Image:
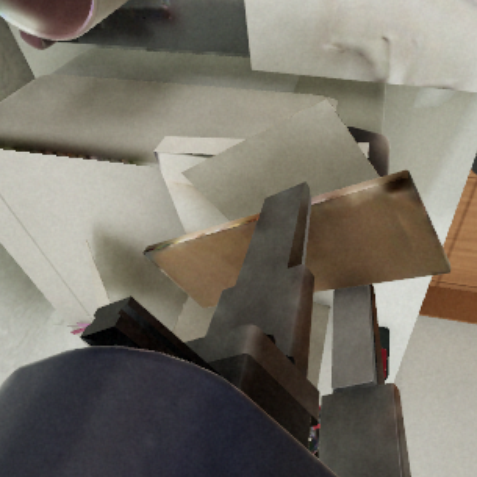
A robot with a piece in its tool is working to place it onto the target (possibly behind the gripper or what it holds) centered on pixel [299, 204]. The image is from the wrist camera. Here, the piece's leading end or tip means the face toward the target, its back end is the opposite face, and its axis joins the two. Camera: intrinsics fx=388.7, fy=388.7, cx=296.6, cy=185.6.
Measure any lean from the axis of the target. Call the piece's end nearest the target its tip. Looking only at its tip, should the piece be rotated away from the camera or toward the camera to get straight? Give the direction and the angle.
Toward the camera, 3.3°
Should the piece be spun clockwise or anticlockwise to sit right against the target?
anticlockwise
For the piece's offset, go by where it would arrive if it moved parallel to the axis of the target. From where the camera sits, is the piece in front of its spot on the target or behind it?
in front
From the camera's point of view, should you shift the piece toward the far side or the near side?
The far side
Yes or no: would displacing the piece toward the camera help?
No
